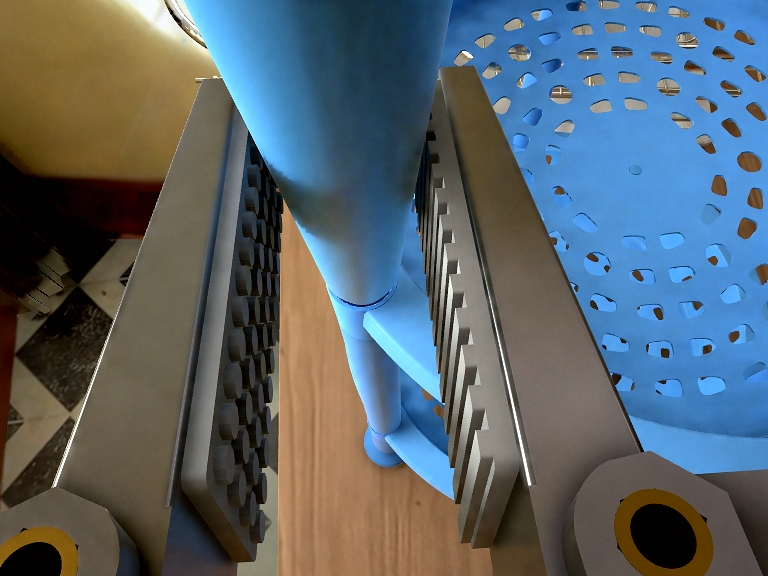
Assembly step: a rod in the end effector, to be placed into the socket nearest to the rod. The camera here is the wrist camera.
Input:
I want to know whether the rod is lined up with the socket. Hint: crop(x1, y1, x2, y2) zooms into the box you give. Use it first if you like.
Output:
crop(210, 110, 480, 380)
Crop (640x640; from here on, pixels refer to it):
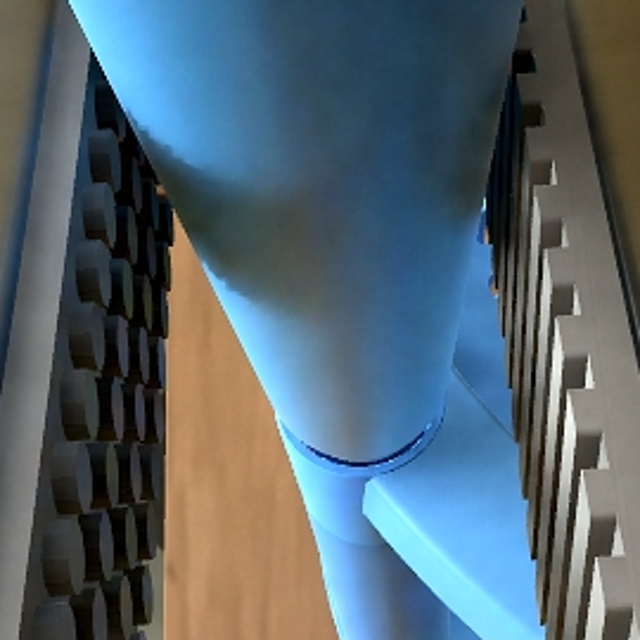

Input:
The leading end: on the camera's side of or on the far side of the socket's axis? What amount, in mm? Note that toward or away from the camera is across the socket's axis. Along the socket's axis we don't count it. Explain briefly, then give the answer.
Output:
Leading end at [360, 396], socket at [361, 396]
Gap along the axis ≈ 5.4 mm
Pushed straight in, it lands at [363, 412]
Its miss has a component of 16.0 px towards the camera
Scale that way ≈ 6.99 px/mm
Offset = 16.0 / 6.99 = 2.3 mm
So: Camera's side, 2.3 mm

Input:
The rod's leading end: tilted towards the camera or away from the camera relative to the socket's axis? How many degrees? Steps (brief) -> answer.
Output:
If it were straight, the rod would be seen about 24° from end-on
It's seen about 10° from end-on
Its back end leans 24 - 10 = 14° towards the camera, so its leading end points away from the camera
So: Away, 14°

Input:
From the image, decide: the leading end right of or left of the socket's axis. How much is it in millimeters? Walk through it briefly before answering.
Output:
Leading end at [360, 396], socket at [361, 396]
Gap along the axis ≈ 5.4 mm
Pushed straight in, it lands at [363, 412]
Its miss has a component of 0.0 px right
Scale that way ≈ 7.63 px/mm
Offset = 0.0 / 7.63 = 0.0 mm
So: 0.0 mm

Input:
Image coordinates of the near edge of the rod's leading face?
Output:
[371, 462]

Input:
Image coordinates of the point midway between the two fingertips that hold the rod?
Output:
[321, 116]

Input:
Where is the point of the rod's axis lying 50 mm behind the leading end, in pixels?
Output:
[348, 303]

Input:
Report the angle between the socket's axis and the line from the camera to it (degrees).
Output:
24°

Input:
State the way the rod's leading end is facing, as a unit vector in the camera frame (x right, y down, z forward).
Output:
[-0.01, 0.16, 0.99]

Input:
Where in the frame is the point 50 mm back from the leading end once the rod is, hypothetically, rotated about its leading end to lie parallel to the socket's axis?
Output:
[327, 188]

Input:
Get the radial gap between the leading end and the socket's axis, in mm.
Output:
2.3 mm

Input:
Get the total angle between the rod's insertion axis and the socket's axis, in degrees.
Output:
14°
